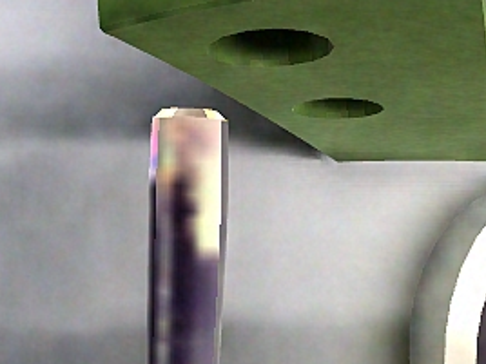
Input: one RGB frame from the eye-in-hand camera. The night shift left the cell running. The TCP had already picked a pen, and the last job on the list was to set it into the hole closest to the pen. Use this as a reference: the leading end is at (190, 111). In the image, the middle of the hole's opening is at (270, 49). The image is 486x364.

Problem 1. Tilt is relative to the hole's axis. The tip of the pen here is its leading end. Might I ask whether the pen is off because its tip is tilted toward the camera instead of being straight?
Yes
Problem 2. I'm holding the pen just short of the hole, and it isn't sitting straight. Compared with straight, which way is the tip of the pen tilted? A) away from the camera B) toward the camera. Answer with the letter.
B
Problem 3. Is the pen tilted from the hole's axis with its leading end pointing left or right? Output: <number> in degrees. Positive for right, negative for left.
6
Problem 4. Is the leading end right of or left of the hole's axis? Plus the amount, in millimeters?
Left, 11 mm
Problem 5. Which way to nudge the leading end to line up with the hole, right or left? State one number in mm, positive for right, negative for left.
11
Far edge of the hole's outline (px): (268, 66)
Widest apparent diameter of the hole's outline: 127 px
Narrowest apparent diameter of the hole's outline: 37 px
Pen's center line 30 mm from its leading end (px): (183, 335)
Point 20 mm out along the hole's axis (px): (282, 196)
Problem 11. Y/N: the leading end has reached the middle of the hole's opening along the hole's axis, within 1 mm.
No
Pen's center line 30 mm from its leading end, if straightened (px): (204, 340)
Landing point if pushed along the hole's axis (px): (184, 51)
